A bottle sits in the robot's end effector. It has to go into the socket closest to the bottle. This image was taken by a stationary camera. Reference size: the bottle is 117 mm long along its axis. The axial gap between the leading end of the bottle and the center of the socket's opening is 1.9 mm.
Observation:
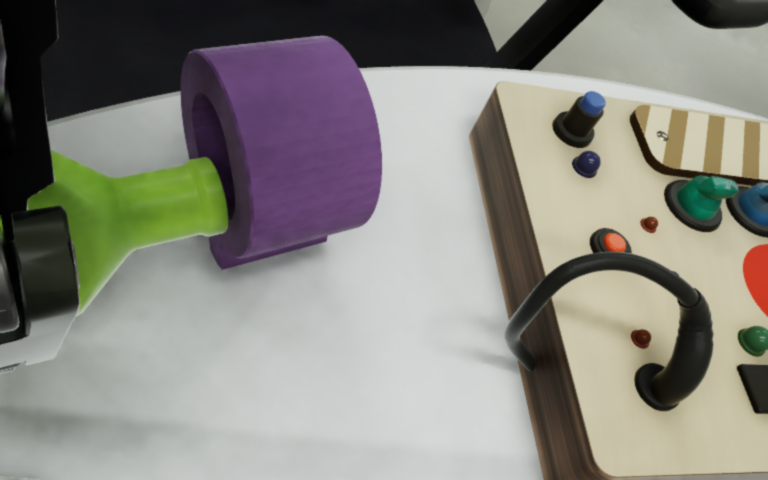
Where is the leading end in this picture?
(215, 194)

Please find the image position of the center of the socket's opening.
(212, 158)

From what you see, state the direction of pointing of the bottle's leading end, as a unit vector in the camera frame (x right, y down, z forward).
[0.86, -0.24, 0.44]

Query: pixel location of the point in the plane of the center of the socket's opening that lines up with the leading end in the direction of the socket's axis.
(222, 193)

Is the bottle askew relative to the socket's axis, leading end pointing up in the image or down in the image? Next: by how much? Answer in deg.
0°

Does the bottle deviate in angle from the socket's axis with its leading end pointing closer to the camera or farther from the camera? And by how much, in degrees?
Closer, 1°
